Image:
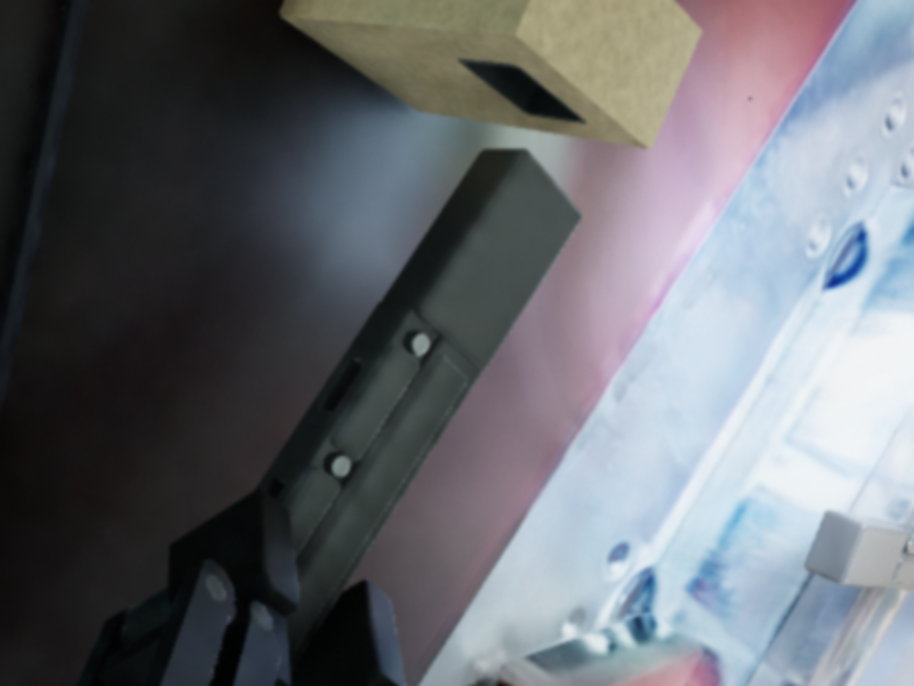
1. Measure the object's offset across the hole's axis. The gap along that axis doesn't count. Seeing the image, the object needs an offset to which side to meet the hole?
The left

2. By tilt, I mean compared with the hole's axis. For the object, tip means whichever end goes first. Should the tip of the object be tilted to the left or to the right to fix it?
The tip should be tilted to the left.

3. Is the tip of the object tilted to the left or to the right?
The tip is tilted to the right.

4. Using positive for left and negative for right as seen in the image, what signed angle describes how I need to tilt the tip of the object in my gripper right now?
10°

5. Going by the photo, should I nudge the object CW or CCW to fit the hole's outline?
Nudge it 10° CW.

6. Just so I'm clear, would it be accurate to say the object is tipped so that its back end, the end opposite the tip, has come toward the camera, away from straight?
Yes

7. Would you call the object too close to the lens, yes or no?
No

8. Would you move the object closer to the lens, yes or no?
Yes

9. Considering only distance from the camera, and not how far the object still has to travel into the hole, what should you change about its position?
Move it closer to the camera
